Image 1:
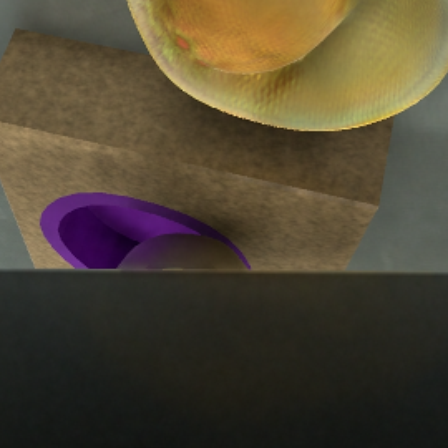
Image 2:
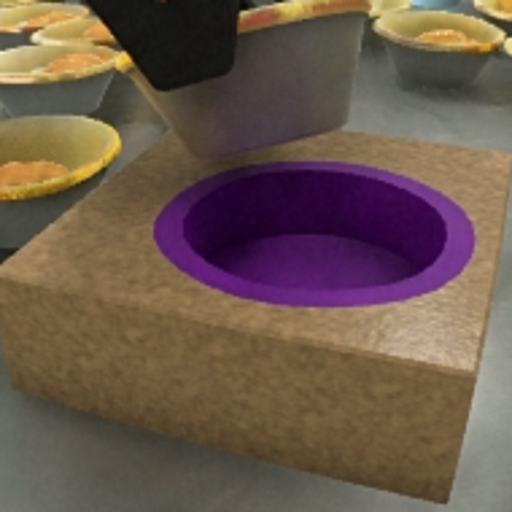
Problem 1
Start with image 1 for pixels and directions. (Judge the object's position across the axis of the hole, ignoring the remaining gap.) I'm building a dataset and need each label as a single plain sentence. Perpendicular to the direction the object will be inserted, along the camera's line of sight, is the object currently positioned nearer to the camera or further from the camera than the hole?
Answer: It is positioned nearer to the camera.
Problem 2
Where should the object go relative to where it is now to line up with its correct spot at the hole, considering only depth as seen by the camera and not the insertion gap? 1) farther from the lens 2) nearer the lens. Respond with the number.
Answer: 1
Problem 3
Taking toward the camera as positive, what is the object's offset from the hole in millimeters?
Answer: 14 mm
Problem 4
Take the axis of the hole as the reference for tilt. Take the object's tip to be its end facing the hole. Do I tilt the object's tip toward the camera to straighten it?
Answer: Yes.
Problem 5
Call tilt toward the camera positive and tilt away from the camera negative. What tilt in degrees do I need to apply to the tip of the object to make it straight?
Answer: +22°
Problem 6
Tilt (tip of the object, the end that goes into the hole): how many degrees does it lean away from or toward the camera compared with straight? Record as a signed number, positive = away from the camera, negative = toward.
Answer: 22°
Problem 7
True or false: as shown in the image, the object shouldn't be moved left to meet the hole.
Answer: False
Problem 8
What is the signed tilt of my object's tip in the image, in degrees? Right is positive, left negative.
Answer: -12°
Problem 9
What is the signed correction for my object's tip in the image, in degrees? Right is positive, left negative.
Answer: 12°
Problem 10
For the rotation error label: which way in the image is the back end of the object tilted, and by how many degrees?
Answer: Right, 12°
